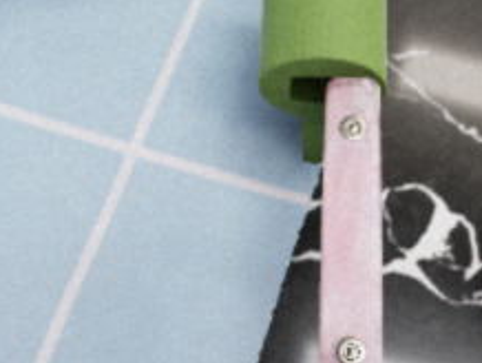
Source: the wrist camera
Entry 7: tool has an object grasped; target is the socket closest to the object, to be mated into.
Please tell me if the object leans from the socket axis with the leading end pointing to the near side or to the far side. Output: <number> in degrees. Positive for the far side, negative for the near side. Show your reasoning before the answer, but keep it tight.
Leading end at x=352, y=85
50 mm back along its center line: x=351, y=315
If it were straight, that would be at x=351, y=315
The difference has a component of 0.1 px to the near side
At about 1.3 px/mm, that's 0.1 / 1.3 = 0.1 mm
Its tail end leans asin(0.1 / 50) = 0° that way
Final answer: 0

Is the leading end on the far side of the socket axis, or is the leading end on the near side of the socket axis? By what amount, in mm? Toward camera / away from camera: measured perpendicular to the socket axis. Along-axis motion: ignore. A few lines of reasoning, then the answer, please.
Leading end at x=352, y=85, socket at x=322, y=90
Gap along the axis ≈ 0.6 mm
Pushed straight in, it lands at x=352, y=82
Its miss has a component of 8.0 px to the near side
Scale that way ≈ 2.22 px/mm
Offset = 8.0 / 2.22 = 3.6 mm
Final answer: 3.6 mm to the near side
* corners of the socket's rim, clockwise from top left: x=291, y=75, x=357, y=78, x=352, y=103, x=289, y=101
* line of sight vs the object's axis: 61 deg
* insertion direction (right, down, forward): [0.00, -0.91, 0.41]
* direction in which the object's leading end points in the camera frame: [0.00, -0.91, 0.41]
